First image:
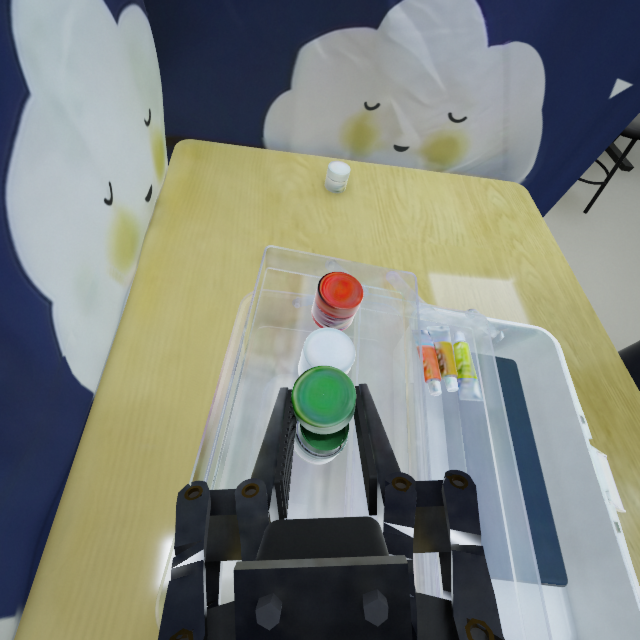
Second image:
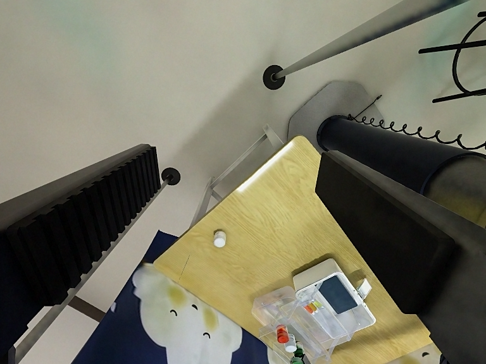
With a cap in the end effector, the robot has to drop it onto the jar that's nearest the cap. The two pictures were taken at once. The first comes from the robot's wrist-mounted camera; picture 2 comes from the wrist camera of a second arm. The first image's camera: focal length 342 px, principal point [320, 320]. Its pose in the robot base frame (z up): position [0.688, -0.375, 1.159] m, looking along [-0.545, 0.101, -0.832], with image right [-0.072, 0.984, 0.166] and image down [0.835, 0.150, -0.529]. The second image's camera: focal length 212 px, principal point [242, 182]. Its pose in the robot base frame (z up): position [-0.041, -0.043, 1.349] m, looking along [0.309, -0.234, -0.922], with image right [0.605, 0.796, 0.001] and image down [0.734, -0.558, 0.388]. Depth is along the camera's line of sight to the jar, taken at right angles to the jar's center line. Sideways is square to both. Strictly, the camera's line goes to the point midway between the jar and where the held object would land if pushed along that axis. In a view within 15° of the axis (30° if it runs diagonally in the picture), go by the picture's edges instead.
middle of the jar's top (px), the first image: [324, 424]
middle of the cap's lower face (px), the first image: [324, 402]
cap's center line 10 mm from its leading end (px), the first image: [323, 395]
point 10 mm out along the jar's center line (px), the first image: [328, 419]
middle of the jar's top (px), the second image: [299, 355]
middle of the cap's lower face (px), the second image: [297, 359]
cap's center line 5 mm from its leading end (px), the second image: [297, 362]
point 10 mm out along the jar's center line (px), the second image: [299, 359]
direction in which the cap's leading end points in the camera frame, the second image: [0.17, -0.49, 0.85]
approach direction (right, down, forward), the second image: [0.00, -0.39, 0.92]
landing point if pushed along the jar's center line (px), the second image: [296, 354]
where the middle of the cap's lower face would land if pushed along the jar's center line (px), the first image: [320, 410]

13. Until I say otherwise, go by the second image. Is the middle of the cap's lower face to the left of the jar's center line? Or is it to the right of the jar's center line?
left

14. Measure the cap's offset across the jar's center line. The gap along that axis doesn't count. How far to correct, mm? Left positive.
-6.1 mm

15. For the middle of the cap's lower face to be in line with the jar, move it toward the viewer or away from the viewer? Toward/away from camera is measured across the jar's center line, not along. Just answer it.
away

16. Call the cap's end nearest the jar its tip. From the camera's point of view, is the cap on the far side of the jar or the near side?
The near side

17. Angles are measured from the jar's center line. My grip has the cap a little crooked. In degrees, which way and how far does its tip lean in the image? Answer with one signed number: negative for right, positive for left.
-11°

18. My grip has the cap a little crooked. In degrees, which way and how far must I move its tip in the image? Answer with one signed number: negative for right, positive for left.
11°

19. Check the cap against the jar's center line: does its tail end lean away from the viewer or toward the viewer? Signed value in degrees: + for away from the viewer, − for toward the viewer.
5

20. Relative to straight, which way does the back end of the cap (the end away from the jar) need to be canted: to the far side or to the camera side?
Camera side

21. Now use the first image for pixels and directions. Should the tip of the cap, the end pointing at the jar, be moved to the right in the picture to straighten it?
No
